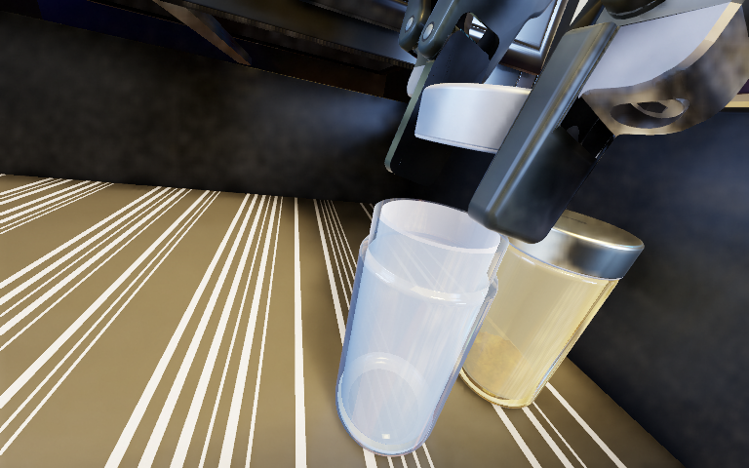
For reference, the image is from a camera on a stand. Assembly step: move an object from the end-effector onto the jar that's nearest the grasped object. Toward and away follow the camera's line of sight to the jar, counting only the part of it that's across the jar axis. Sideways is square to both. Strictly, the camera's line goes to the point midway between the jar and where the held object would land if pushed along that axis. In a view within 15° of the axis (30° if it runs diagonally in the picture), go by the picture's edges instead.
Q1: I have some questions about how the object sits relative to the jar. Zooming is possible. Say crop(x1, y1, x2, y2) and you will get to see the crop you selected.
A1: crop(300, 60, 600, 360)
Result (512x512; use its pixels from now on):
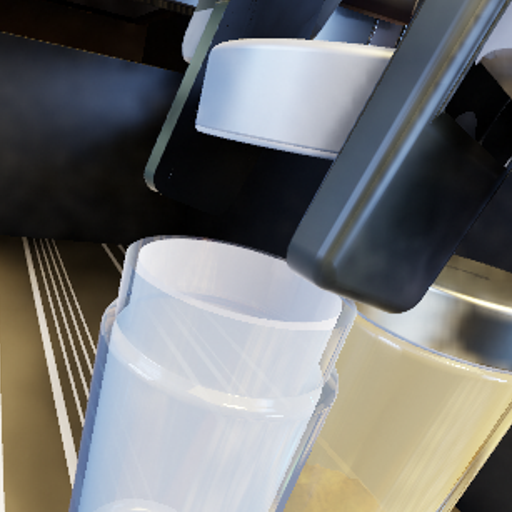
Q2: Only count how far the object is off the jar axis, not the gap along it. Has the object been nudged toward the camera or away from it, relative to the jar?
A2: Away from it
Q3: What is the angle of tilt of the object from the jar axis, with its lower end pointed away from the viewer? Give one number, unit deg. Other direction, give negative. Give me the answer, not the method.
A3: 1
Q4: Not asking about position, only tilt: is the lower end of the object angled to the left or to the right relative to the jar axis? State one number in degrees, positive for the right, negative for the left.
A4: 1
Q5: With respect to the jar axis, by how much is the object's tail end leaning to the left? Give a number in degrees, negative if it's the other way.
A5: 1
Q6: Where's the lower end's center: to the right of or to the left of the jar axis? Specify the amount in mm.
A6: right, 7 mm
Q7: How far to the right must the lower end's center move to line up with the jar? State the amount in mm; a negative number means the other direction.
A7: -7
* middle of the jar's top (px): (219,329)
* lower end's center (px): (320,150)
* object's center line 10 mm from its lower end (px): (340,87)
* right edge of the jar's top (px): (339,369)
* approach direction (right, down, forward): [-0.17, 0.89, 0.41]
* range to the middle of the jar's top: 8.1 cm
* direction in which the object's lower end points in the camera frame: [-0.15, 0.90, 0.42]
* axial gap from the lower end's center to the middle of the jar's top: 33 mm
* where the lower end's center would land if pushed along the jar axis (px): (262,315)
